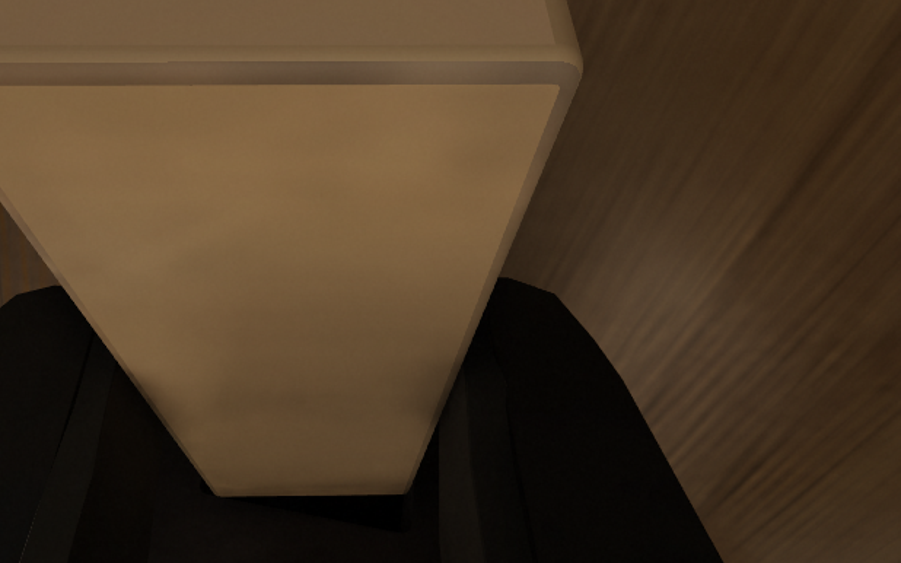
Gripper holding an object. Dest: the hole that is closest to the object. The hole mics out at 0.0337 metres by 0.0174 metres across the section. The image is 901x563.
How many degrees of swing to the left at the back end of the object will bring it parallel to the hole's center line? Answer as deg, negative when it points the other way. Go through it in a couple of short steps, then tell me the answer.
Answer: Leading end at x=312, y=451
50 mm back along its center line: x=301, y=322
If it were straight, that would be at x=313, y=329
The difference has a component of 12.9 px to the left
At about 10.13 px/mm, that's 12.9 / 10.13 = 1.3 mm
Its back end leans asin(1.3 / 50) = 1° that way, so its leading end points to the right
Answer: -1
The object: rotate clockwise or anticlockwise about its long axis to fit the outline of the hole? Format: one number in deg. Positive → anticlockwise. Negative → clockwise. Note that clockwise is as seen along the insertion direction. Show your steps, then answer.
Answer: Across its leading end, its midline runs from x=218, y=452 to x=406, y=450
Matched to the hole, that would run from x=221, y=434 to x=405, y=469
So it's rolled about 11° anticlockwise
Answer: -11
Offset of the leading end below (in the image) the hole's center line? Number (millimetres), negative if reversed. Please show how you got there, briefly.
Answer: Leading end at x=312, y=451, hole at x=314, y=457
Gap along the axis ≈ 1.5 mm
Pushed straight in, it lands at x=312, y=453
Its miss has a component of 3.5 px toward the top of the picture
Scale that way ≈ 6.29 px/mm
Offset = 3.5 / 6.29 = 0.6 mm
Answer: -0.6
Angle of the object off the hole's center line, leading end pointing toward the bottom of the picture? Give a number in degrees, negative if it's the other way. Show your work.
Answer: Leading end at x=312, y=451
50 mm back along its center line: x=301, y=322
If it were straight, that would be at x=313, y=329
The difference has a component of 6.9 px toward the top of the picture
At about 9.37 px/mm, that's 6.9 / 9.37 = 0.7 mm
Its back end leans asin(0.7 / 50) = 1° that way, so its leading end points toward the bottom of the picture
Answer: 1
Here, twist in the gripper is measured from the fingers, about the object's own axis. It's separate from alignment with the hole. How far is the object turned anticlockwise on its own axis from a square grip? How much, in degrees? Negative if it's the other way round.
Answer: 1
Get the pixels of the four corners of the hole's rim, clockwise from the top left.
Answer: x=227, y=387, x=422, y=424, x=409, y=534, x=197, y=492
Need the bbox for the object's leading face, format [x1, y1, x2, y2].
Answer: [215, 407, 409, 499]
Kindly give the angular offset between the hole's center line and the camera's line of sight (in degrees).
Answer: 13 deg
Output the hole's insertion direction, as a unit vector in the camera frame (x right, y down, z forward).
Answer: [-0.04, 0.51, 0.86]
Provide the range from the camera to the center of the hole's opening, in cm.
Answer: 11.8 cm
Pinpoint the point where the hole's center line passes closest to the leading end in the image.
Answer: x=314, y=455
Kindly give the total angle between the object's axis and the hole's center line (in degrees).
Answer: 2 deg
